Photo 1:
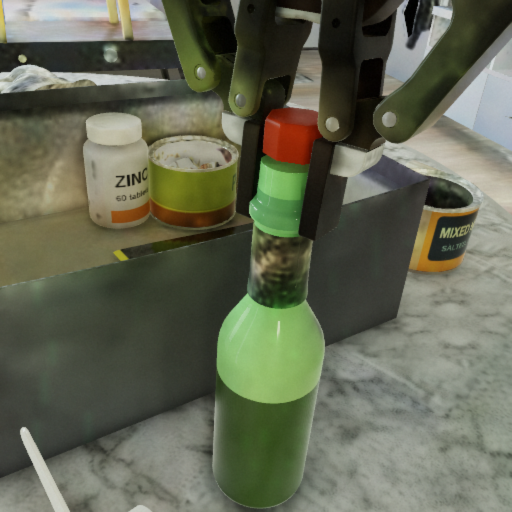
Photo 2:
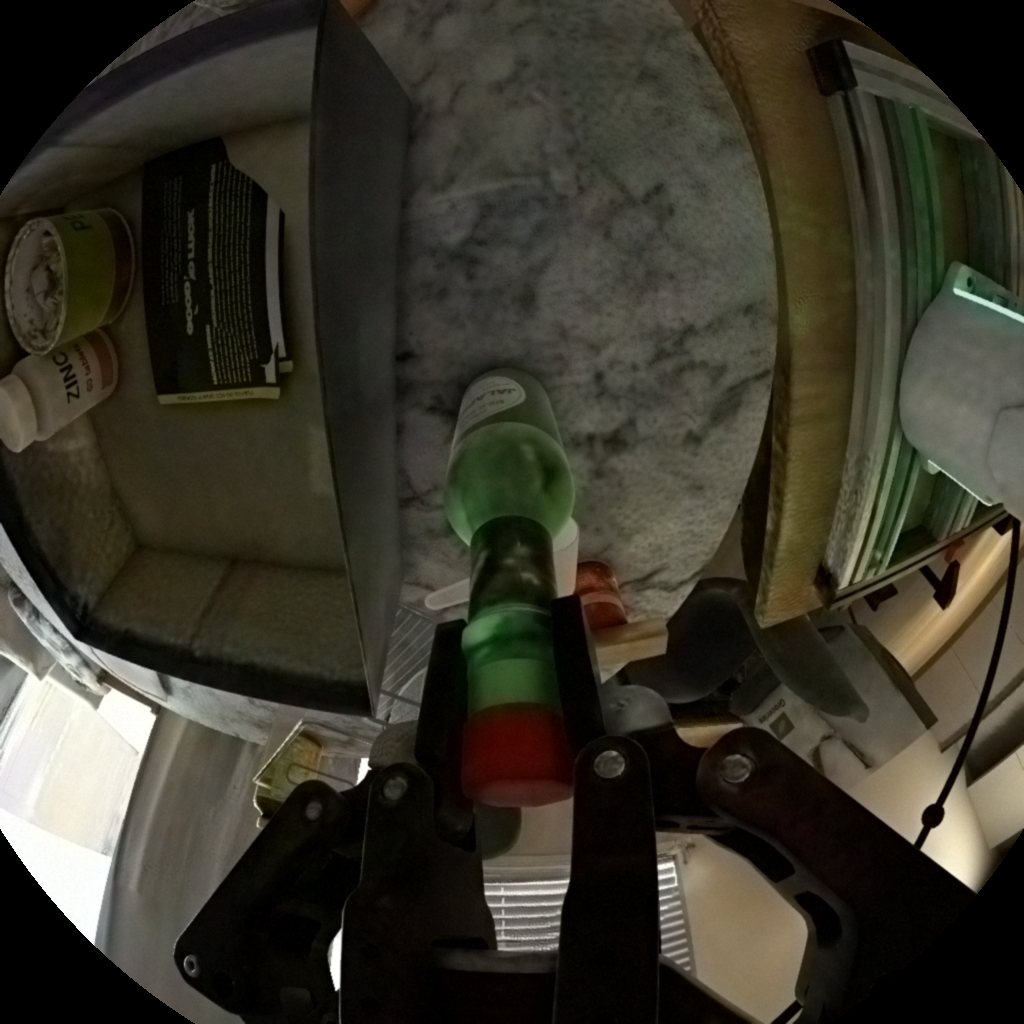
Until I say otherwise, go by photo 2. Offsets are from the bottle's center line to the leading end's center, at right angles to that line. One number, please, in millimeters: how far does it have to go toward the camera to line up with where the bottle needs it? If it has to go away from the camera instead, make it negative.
-1.8 mm
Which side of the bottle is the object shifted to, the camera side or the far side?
The camera side, 1.8 mm.
